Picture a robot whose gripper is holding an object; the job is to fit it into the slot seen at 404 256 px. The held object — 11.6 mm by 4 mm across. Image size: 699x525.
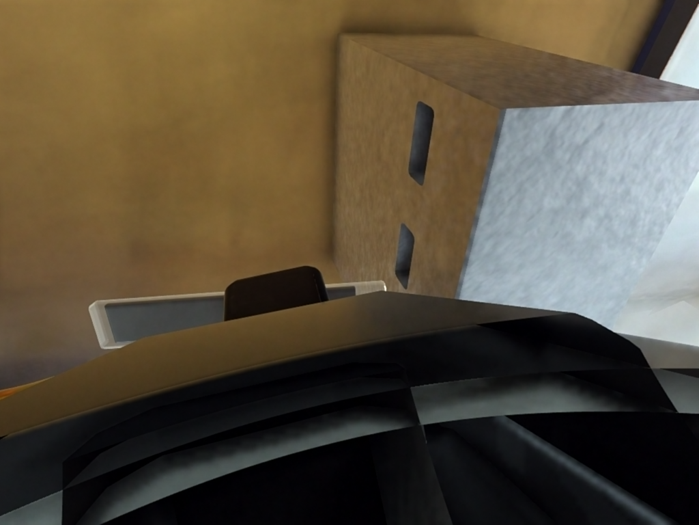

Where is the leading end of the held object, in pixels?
[386, 304]
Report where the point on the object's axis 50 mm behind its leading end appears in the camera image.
[176, 319]
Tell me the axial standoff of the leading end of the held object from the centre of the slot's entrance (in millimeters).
4.0 mm
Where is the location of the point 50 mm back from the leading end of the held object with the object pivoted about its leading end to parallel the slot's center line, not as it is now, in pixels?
[159, 344]
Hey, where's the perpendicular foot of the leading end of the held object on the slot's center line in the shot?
[387, 259]
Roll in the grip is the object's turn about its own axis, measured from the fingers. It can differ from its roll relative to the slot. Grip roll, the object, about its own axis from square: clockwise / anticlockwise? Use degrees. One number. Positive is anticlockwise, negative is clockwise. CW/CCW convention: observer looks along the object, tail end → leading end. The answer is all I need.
14
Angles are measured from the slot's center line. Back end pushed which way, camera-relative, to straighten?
Toward the camera.
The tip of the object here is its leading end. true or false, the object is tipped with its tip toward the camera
true
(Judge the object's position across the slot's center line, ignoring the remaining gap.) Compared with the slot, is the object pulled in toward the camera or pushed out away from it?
Pushed out
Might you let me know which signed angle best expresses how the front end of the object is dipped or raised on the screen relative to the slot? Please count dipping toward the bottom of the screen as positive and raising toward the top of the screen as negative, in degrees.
+5°
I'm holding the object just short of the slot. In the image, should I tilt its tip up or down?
Up
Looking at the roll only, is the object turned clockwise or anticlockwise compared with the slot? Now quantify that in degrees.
anticlockwise, 16°
